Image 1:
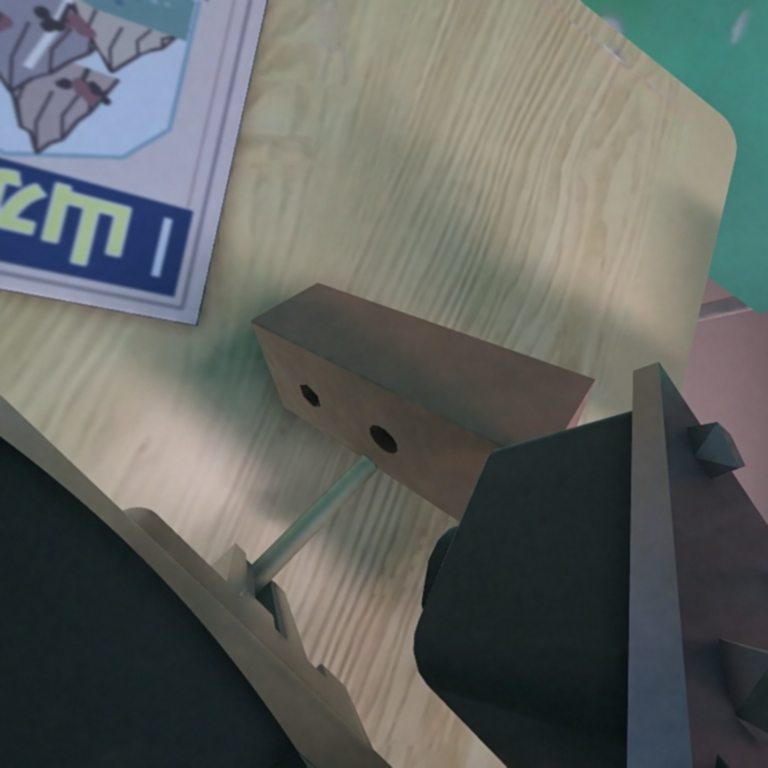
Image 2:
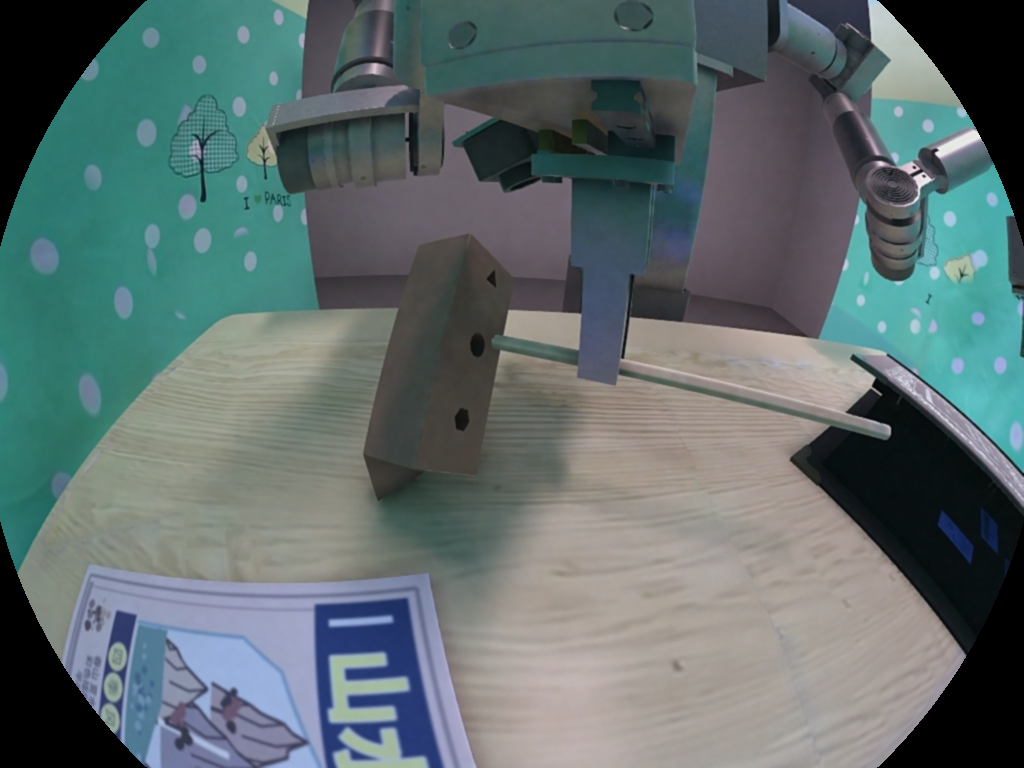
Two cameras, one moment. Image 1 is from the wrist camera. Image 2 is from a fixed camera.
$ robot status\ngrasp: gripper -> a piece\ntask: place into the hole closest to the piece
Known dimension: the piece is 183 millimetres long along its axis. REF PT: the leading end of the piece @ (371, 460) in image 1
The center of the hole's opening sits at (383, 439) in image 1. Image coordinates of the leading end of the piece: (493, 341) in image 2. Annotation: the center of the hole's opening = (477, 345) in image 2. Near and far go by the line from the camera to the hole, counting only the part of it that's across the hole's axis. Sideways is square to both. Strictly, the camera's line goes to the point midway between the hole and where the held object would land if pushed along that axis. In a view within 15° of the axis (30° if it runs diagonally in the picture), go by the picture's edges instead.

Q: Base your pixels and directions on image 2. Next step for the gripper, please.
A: Tilt the piece's back end 10° up in the image and 8° closer to the camera, pivoting on its leading end. Then slide it straight in.
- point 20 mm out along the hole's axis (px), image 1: (336, 485)
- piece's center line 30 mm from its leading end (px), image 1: (291, 541)
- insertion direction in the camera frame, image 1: [0.64, -0.56, 0.53]
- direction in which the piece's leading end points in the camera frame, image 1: [0.69, -0.64, 0.33]
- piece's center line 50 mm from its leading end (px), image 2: (608, 364)
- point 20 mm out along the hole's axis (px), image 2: (517, 345)
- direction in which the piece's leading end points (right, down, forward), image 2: [-0.91, -0.21, 0.34]
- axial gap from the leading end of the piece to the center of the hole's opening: 7.8 mm
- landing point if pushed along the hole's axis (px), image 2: (479, 341)
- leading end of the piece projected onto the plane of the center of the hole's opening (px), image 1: (388, 443)
